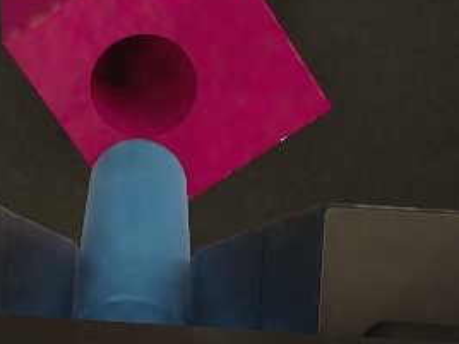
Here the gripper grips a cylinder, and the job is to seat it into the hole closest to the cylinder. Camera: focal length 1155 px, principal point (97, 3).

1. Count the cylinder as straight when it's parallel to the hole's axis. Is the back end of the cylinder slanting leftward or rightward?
It slants leftward.
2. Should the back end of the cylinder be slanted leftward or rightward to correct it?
It should be slanted rightward.
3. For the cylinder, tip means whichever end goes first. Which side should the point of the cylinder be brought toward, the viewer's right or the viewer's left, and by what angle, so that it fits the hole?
The viewer's left, 8°
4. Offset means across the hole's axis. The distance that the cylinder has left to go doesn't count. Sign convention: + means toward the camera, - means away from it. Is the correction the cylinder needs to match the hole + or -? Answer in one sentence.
The correction is +.
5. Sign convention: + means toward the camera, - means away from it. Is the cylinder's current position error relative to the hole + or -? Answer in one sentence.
The error is -.
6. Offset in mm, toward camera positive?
-5 mm
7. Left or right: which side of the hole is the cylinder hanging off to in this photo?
left
